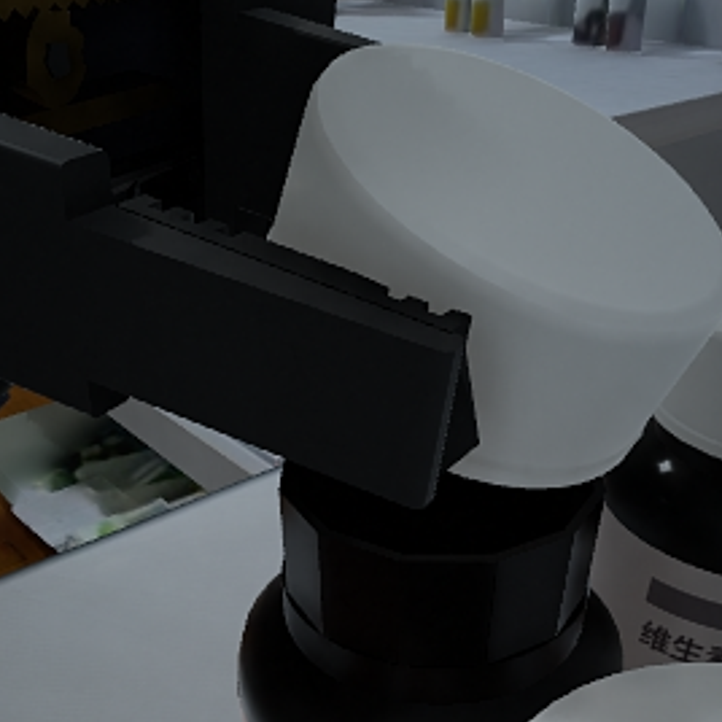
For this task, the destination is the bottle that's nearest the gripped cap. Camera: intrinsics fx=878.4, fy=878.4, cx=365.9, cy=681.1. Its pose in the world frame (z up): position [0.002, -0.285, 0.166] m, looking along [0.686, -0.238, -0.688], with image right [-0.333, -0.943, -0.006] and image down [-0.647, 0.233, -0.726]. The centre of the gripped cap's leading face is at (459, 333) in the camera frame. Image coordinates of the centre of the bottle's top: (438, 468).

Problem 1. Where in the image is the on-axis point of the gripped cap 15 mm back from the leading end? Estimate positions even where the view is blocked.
(519, 212)
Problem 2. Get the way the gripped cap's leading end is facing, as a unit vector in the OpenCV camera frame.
[-0.32, 0.52, 0.79]
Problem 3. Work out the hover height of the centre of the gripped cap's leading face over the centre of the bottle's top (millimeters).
17 mm
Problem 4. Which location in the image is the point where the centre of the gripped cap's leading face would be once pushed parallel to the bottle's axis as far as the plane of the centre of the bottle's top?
(451, 463)
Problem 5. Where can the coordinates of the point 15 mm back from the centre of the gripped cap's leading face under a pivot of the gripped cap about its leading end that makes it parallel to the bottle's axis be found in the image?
(469, 190)
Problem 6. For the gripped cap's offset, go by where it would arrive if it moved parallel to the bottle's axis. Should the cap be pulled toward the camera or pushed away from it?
pulled
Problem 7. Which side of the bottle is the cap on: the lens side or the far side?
the far side
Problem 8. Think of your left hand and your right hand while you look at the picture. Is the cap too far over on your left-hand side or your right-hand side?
It's too far over on the right-hand side.
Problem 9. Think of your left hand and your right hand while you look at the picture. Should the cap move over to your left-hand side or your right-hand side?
It should move over to the left-hand side.
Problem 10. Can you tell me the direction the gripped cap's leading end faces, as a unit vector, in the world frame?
[0.32, 0.24, -0.92]
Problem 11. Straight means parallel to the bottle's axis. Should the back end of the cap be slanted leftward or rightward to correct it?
It should be slanted leftward.
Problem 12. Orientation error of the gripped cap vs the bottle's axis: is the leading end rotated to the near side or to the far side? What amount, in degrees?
Far side, 11.5°
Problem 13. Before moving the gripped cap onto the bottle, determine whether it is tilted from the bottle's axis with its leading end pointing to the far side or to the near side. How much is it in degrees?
Far side, 11.5°
